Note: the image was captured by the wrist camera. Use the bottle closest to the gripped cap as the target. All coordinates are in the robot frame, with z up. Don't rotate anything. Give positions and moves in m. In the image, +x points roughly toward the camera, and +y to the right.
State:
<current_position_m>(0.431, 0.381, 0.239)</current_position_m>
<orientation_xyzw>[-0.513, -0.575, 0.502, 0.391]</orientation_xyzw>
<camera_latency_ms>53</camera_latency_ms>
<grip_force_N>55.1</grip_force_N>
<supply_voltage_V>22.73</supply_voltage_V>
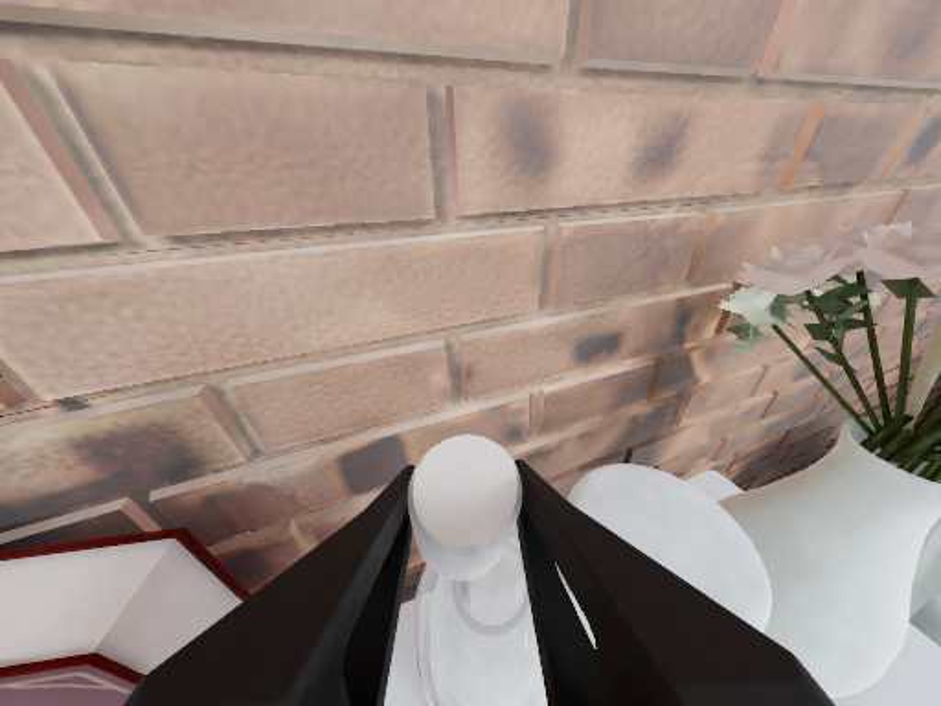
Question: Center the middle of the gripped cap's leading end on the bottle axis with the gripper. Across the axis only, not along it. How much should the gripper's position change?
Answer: (-0.001, 0.010, 0.000)
